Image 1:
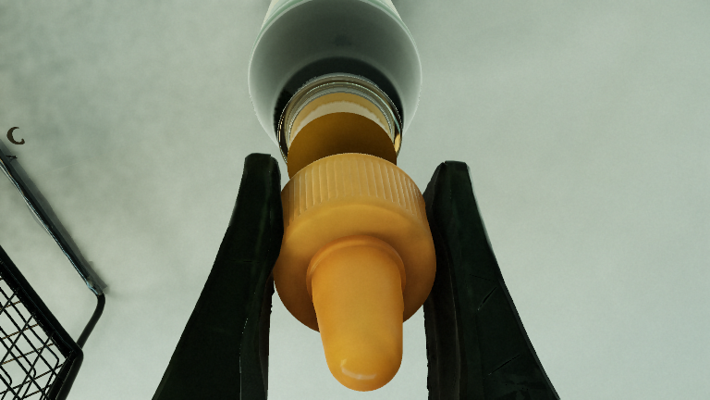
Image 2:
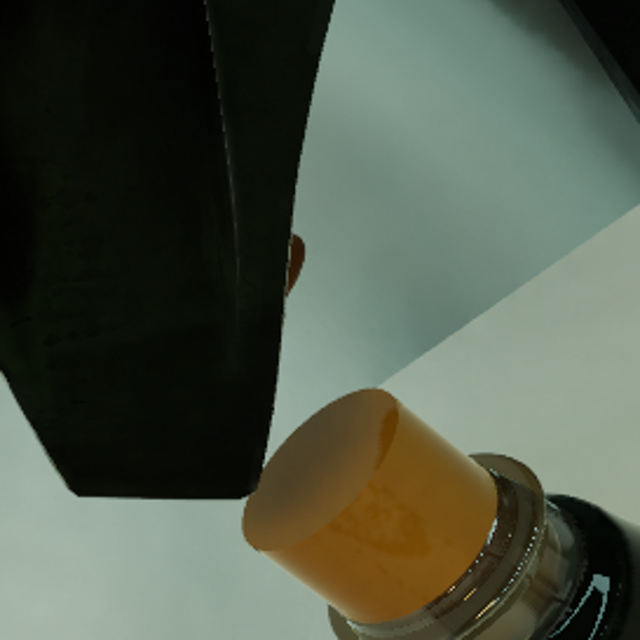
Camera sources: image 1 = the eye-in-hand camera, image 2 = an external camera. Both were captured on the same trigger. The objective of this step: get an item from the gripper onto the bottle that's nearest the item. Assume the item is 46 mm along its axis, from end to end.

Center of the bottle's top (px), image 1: [341, 164]
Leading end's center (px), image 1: [349, 222]
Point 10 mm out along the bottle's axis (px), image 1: [343, 182]
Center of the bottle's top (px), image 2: [314, 468]
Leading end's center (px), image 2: [206, 340]
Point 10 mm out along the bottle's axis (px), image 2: [253, 420]
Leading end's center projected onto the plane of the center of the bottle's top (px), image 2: [338, 445]
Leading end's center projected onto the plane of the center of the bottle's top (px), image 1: [346, 180]
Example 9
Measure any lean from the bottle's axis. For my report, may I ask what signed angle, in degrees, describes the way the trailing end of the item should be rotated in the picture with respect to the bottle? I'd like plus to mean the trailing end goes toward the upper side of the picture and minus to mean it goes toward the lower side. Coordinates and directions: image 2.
-2°
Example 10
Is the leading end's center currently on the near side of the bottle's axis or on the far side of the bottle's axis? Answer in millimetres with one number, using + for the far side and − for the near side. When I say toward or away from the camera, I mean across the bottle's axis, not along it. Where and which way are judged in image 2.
-0.6
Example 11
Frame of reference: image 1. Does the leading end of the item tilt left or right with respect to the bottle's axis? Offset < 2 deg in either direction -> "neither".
neither
